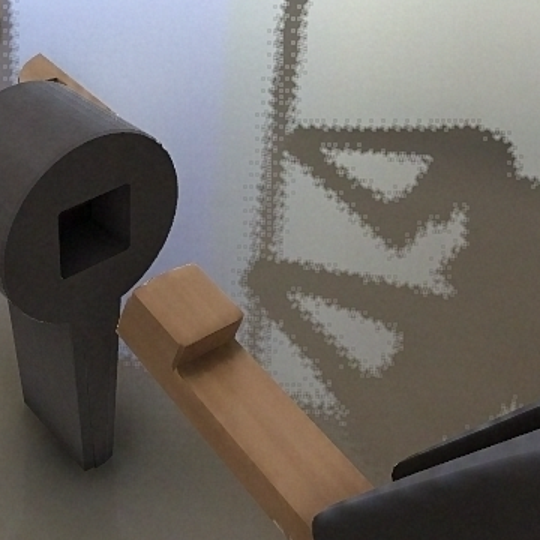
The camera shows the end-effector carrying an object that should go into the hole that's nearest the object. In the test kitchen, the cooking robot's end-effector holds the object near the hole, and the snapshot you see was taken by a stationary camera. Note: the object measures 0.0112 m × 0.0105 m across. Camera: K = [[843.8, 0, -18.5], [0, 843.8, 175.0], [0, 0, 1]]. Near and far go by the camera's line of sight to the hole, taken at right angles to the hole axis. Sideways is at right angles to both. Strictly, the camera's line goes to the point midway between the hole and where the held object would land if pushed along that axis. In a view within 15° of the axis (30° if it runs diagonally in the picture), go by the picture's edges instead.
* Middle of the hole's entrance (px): (95, 231)
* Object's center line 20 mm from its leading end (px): (249, 402)
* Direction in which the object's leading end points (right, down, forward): [-0.51, -0.62, 0.60]
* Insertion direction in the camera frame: [-0.51, -0.42, 0.75]
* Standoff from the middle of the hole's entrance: 15.8 mm
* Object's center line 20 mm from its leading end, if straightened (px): (256, 377)
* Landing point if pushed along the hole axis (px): (82, 238)

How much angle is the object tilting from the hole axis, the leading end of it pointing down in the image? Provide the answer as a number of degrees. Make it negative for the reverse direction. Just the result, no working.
-9

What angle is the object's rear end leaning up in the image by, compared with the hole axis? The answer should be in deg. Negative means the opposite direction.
-9

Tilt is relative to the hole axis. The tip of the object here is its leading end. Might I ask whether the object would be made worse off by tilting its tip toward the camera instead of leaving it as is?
Yes

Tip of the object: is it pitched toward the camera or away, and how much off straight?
Toward, 11°

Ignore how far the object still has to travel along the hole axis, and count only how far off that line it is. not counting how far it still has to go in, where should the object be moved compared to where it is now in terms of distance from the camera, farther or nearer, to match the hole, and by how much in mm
farther, 1.5 mm

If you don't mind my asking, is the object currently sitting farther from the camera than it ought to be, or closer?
closer

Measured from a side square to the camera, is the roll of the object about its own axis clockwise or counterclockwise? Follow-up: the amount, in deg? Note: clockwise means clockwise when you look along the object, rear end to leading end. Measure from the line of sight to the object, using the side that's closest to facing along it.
36 deg clockwise

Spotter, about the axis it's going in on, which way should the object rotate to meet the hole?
Counterclockwise

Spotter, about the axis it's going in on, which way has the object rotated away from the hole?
Clockwise

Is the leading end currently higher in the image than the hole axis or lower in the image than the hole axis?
Lower

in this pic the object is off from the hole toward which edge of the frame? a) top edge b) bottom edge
b
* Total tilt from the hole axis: 14 deg
